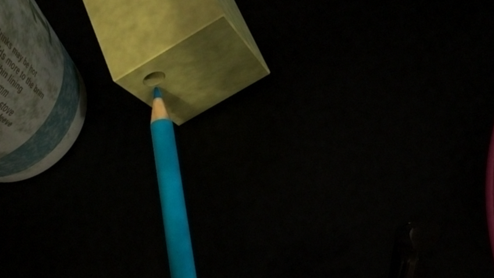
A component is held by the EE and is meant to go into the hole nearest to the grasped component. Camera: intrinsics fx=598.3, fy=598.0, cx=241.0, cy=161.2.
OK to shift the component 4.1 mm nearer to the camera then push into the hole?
No. Swing the component's back end 11 deg to the right and 5 deg further from the camera, pivoting on its leading end. Then make that move, and slide it straight in.
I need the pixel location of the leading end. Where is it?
(156, 87)
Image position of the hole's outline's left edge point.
(142, 83)
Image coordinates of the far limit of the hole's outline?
(156, 84)
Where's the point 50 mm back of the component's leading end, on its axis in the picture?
(176, 226)
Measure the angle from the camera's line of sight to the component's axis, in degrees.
55 deg
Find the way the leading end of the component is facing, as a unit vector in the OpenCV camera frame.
[-0.18, -0.88, 0.45]
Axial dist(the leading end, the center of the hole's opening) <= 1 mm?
Yes
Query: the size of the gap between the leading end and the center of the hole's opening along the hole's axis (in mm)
0.7 mm
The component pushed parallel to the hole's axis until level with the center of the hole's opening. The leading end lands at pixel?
(155, 85)
